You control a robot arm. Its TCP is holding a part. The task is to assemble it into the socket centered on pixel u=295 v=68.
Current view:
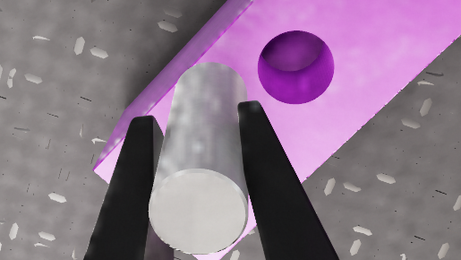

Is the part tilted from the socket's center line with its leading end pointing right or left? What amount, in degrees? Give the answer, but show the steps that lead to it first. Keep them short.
Leading end at (210, 95)
30 mm back along its center line: (204, 159)
If it were straight, that would be at (201, 144)
The difference has a component of 2.6 px right
At about 5.48 px/mm, that's 2.6 / 5.48 = 0.5 mm
Its rear end leans asin(0.5 / 30) = 1° that way, so its leading end points left
=> left, 1 deg

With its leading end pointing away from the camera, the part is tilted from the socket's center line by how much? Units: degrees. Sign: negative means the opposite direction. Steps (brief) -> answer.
Leading end at (210, 95)
30 mm back along its center line: (204, 159)
If it were straight, that would be at (201, 144)
The difference has a component of 14.8 px away from the camera
At about 5.13 px/mm, that's 14.8 / 5.13 = 2.9 mm
Its rear end leans asin(2.9 / 30) = 6° that way, so its leading end points toward the camera
=> -6

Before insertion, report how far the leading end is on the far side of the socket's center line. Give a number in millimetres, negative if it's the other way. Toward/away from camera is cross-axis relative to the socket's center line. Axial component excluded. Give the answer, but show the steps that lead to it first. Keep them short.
Leading end at (210, 95), socket at (295, 68)
Gap along the axis ≈ 10.7 mm
Pushed straight in, it lands at (213, 82)
Its miss has a component of 14.5 px away from the camera
Scale that way ≈ 4.17 px/mm
Offset = 14.5 / 4.17 = 3.5 mm
=> 3.5

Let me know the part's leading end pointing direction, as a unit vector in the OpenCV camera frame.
[0.05, -0.40, 0.92]

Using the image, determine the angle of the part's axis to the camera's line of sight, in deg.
23 deg
